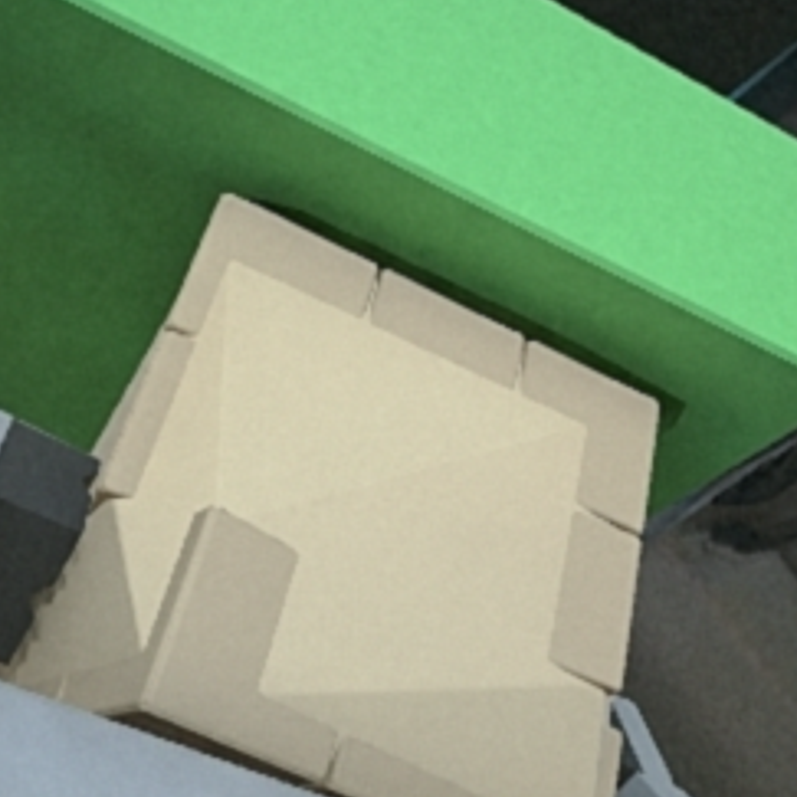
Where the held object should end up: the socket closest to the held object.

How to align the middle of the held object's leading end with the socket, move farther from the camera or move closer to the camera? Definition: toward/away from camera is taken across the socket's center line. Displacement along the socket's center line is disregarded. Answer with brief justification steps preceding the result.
Leading end at [365, 409], socket at [390, 417]
Gap along the axis ≈ 2.8 mm
Pushed straight in, it lands at [370, 392]
Its miss has a component of 18.6 px closer to the camera
Scale that way ≈ 4.09 px/mm
Offset = 18.6 / 4.09 = 4.5 mm
So: farther
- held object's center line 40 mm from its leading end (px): [282, 693]
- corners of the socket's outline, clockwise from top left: [241, 181], [706, 403], [482, 564], [147, 428]
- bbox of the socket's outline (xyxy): [147, 181, 706, 564]
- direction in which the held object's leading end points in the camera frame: [0.23, -0.86, 0.45]
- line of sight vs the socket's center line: 57°
